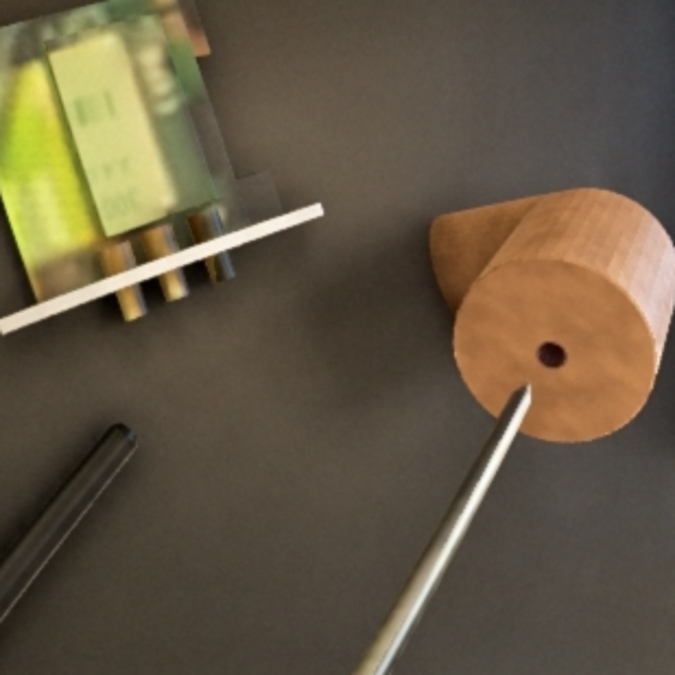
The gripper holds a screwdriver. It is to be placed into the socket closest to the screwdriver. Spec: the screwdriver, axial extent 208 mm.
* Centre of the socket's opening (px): [551, 355]
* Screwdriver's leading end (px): [527, 385]
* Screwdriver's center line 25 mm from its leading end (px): [493, 451]
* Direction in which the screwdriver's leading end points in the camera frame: [0.38, -0.41, 0.83]
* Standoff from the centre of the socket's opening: 12.9 mm
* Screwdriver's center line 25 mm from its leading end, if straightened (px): [488, 458]
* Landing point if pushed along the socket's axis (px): [543, 353]
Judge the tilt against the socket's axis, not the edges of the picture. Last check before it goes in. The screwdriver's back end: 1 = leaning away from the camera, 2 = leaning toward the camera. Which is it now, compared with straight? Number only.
2
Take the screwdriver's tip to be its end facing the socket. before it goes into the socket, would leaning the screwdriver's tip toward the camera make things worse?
no
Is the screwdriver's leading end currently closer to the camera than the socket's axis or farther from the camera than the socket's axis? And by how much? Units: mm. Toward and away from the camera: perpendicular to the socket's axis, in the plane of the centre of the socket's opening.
0.6 mm farther
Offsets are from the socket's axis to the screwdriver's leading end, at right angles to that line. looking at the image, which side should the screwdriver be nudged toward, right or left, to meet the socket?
right
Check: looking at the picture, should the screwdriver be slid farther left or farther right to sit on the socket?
Farther right
